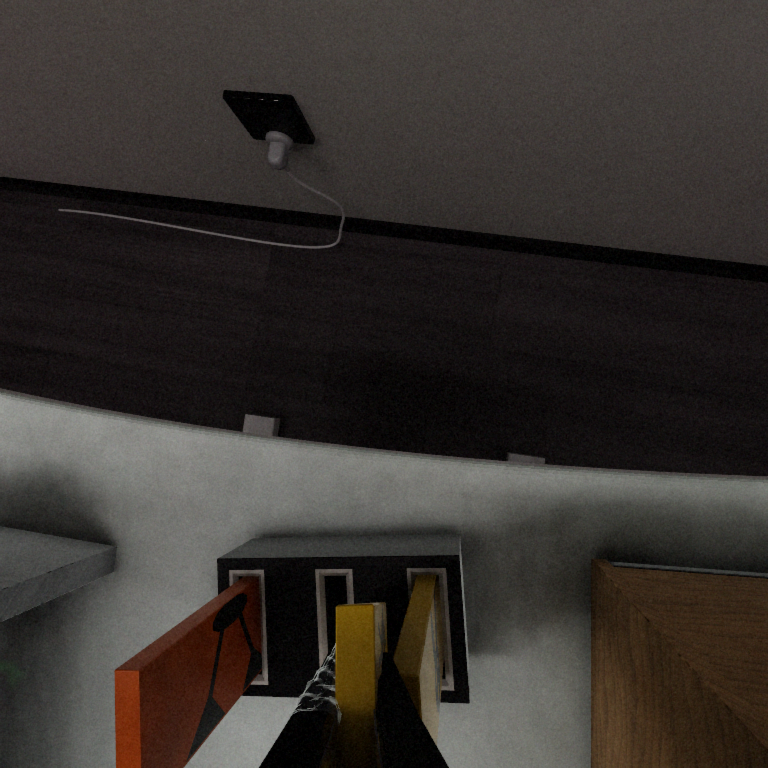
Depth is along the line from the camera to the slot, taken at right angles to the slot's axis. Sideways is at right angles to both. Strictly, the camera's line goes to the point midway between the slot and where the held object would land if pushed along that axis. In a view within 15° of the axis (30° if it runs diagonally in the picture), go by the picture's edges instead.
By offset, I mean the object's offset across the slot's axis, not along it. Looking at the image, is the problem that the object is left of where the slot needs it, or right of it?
It's right of it.
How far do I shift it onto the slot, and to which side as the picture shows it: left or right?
17.3 mm to the left
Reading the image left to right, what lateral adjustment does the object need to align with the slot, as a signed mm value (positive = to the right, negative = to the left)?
-17.3 mm
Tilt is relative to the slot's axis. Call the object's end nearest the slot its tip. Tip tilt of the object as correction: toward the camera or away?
As correction, the tip should be tilted 22° toward the camera.
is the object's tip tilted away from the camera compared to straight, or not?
yes
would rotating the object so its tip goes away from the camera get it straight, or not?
no
